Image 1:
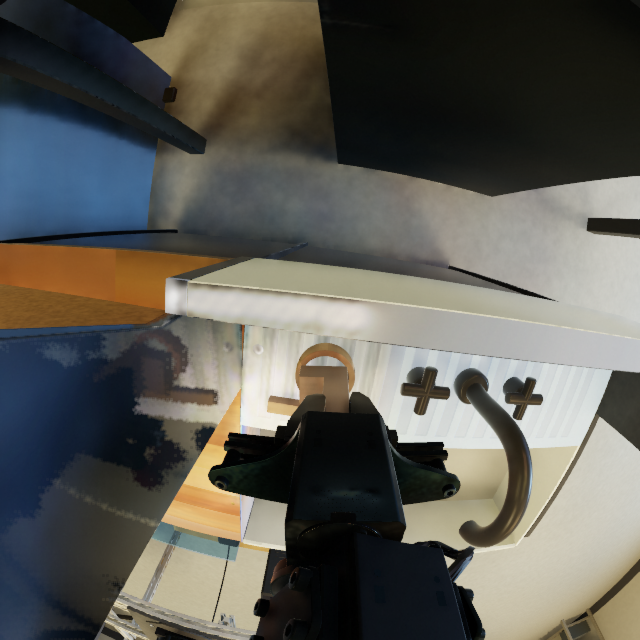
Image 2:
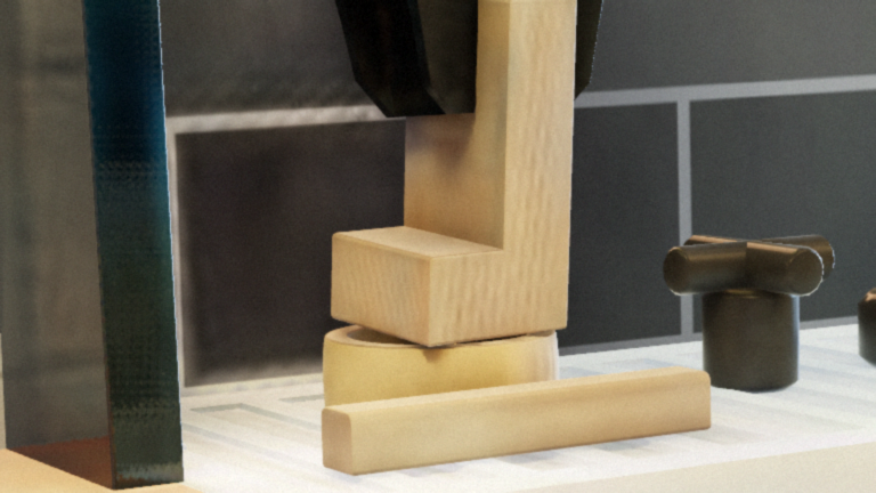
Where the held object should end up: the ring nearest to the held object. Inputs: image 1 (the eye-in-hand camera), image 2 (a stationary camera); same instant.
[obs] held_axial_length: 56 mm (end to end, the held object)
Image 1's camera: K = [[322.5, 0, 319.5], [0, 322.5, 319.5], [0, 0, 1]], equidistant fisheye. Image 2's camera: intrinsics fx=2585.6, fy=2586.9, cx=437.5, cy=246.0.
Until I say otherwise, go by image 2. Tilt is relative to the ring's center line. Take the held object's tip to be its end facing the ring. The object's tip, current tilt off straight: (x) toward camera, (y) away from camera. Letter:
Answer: y

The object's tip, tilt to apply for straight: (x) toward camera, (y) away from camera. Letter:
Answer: x

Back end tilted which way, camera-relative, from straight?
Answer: Toward the camera.

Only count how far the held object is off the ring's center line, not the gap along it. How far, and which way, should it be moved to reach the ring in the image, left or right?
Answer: 1.5 mm left

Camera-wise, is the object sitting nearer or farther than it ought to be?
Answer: nearer

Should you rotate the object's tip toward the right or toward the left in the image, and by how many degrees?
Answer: Toward the right, 3°

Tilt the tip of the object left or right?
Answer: Right

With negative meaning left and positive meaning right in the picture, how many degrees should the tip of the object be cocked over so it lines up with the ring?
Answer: 3°
